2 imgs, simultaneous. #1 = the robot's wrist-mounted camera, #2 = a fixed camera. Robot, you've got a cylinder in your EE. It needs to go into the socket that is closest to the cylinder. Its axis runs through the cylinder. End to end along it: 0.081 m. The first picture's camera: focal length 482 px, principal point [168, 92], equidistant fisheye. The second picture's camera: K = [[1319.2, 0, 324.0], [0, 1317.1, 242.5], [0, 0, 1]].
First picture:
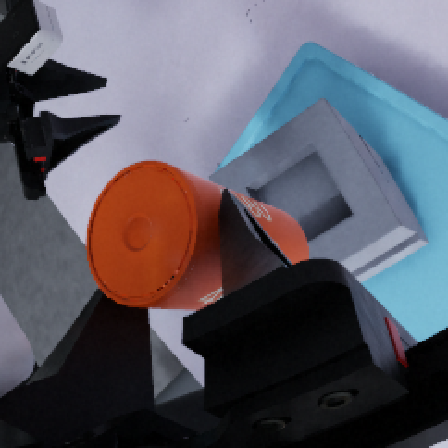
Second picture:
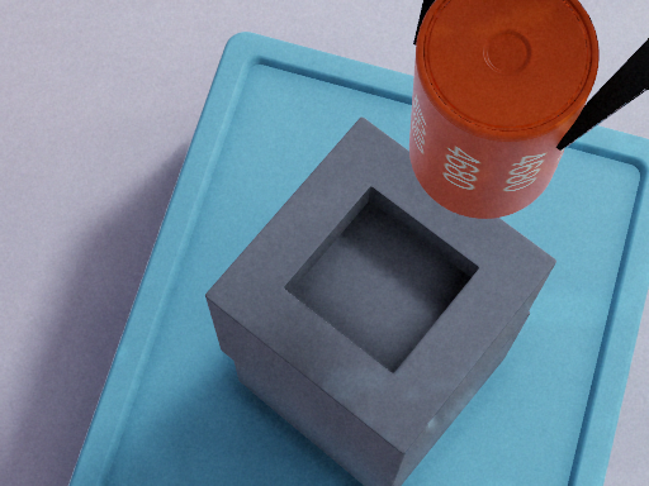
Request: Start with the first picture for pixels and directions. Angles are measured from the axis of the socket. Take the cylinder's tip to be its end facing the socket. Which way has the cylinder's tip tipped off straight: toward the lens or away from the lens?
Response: Toward the lens, by 4°.
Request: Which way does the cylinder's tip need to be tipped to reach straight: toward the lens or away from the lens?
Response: Away from the lens, by 4°.
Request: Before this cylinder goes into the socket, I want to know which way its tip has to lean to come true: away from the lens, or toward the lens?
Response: Away from the lens
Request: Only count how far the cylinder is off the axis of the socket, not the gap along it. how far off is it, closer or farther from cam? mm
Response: closer, 16 mm
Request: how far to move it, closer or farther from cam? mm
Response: farther, 16 mm
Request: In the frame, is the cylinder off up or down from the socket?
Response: down
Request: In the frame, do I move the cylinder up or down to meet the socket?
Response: up
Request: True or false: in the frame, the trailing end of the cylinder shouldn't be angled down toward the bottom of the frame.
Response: False
